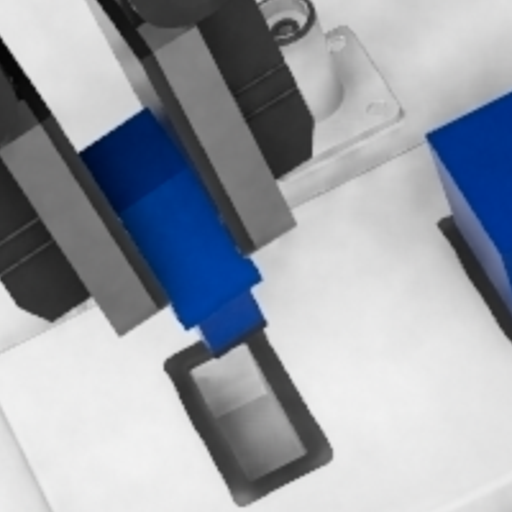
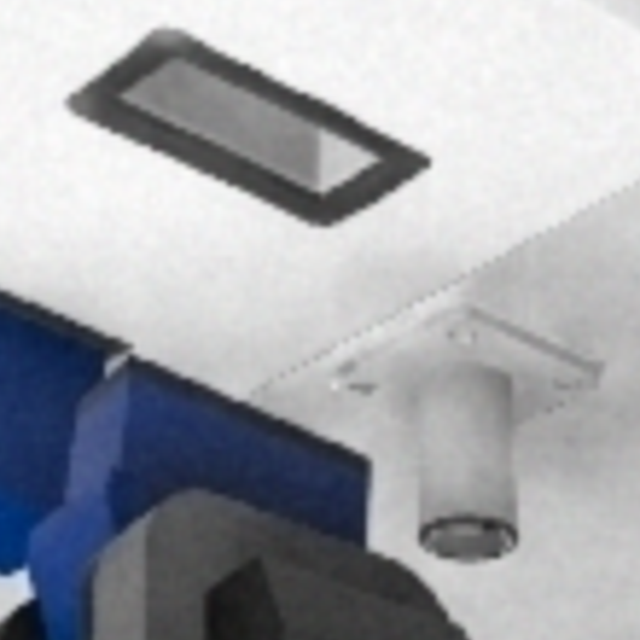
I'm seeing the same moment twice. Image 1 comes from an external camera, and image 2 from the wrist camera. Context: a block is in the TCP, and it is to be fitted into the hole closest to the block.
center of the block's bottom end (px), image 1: (201, 286)
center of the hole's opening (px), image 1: (246, 409)
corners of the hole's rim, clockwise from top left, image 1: (185, 366), (244, 337), (309, 453), (249, 483)
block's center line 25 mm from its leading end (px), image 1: (135, 165)
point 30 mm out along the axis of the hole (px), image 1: (177, 245)
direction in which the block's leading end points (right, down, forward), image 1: [0.29, 0.52, 0.81]
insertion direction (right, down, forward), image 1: [0.27, 0.62, 0.74]
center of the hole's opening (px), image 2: (251, 134)
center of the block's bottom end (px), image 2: (225, 430)
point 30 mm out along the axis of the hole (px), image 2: (239, 528)
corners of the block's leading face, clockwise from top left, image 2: (77, 402), (132, 353), (372, 458), (312, 502)
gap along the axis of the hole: 23.2 mm
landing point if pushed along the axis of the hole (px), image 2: (235, 132)
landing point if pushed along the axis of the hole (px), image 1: (254, 412)
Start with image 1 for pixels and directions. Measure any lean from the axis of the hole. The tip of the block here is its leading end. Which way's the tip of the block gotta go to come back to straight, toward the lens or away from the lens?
Toward
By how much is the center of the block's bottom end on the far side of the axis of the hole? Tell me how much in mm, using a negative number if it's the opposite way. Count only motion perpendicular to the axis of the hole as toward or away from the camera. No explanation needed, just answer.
-0.9
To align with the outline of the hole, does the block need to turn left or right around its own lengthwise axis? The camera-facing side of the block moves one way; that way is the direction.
left
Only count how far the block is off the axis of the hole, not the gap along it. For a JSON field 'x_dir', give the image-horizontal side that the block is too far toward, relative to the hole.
right
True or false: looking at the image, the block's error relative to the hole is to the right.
True
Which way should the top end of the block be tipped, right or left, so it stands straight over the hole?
It should be tipped right.
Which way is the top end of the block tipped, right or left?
It's tipped left.
